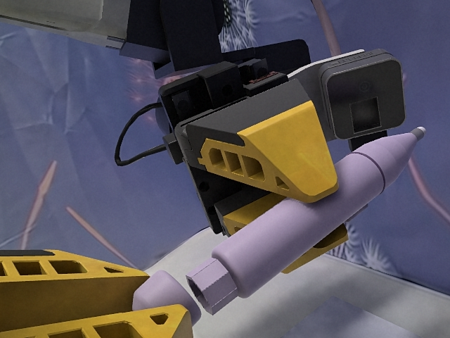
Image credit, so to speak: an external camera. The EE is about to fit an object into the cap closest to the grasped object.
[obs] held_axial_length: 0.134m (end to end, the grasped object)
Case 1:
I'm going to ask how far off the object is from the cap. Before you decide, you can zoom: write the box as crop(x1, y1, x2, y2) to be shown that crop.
crop(130, 98, 370, 338)
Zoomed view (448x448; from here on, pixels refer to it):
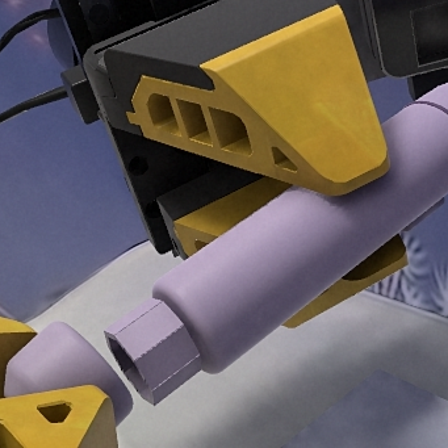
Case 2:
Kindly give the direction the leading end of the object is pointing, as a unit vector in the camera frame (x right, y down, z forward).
[-0.79, 0.47, -0.39]
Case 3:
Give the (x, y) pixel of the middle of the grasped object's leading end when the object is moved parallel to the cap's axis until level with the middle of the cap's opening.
(112, 384)
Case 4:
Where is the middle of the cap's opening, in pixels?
(95, 361)
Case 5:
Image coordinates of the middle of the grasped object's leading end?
(128, 367)
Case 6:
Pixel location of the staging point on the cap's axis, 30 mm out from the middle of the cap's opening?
(206, 252)
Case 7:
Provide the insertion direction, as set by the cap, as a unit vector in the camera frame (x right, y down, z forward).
[-0.69, 0.60, -0.41]
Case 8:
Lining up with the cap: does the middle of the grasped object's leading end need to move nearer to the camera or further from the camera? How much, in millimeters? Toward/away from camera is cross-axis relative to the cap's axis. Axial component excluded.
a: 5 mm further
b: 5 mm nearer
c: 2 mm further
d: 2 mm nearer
b
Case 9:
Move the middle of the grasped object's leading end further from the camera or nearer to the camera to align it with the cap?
nearer
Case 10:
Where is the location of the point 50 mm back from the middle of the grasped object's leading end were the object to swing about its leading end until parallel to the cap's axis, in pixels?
(293, 200)
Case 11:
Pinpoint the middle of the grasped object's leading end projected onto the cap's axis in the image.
(113, 344)
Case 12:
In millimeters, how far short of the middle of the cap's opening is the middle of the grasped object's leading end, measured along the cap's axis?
4 mm
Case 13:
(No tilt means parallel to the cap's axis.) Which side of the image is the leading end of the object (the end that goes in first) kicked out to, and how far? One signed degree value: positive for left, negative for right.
9°
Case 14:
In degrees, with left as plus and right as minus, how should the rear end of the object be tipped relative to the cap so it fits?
+9°
